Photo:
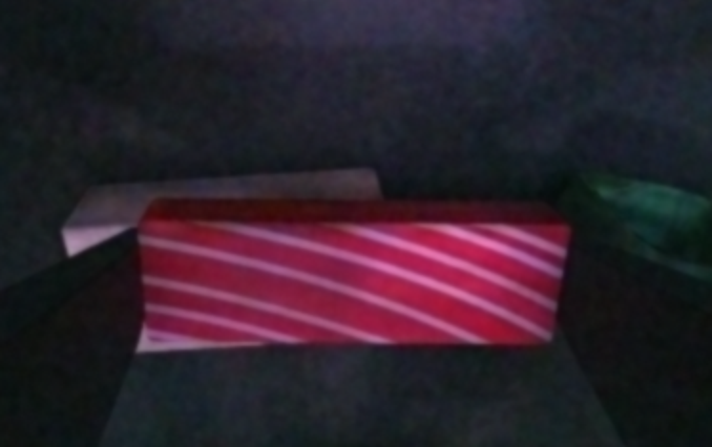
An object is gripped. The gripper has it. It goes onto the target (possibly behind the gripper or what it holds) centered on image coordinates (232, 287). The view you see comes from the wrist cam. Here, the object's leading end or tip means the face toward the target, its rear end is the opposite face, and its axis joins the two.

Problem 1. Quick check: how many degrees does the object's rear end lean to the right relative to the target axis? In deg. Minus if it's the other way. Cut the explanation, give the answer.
-1

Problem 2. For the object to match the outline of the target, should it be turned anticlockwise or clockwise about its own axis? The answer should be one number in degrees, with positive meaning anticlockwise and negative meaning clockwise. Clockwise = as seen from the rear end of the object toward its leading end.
5

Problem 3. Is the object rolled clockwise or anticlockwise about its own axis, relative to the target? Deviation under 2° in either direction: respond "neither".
clockwise

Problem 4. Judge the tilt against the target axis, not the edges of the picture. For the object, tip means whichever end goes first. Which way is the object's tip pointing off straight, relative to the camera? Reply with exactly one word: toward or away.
away

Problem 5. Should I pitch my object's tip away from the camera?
No.

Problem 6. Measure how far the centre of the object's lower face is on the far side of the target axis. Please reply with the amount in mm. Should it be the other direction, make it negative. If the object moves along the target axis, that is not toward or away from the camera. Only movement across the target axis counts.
-17.5
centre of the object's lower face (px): (347, 256)
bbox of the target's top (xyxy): [57, 207, 389, 357]
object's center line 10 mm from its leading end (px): (352, 285)
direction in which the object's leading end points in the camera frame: [-0.01, -0.31, 0.95]
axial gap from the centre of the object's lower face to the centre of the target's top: 12.1 mm
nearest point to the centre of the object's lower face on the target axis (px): (226, 325)
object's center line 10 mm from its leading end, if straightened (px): (352, 290)
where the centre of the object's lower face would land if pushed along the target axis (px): (342, 223)
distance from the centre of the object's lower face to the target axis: 29.9 mm
